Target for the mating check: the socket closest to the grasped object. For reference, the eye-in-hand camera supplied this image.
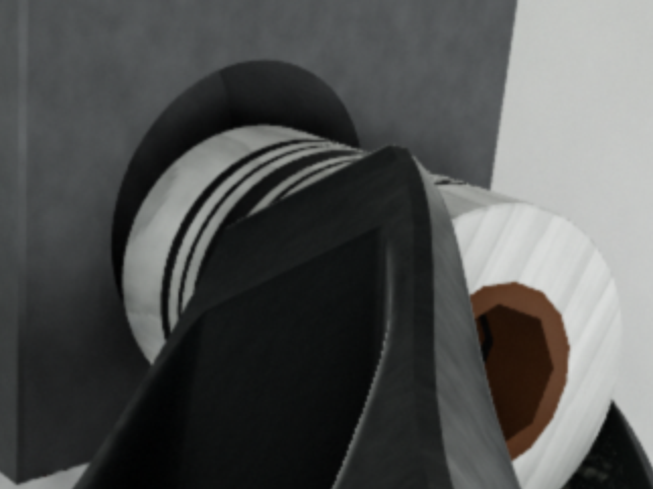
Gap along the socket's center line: 5 mm
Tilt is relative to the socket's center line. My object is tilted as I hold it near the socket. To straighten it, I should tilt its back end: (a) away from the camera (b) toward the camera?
a
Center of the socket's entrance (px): (247, 216)
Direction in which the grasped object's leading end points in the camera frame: [-0.62, -0.28, 0.74]
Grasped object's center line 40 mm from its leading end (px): (455, 362)
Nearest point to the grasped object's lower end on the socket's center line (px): (273, 229)
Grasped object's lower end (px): (255, 266)
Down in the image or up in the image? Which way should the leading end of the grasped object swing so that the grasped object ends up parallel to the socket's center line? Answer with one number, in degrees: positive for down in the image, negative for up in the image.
-1
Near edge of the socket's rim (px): (131, 158)
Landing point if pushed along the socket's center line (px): (229, 253)
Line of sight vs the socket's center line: 43°
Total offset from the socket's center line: 5 mm
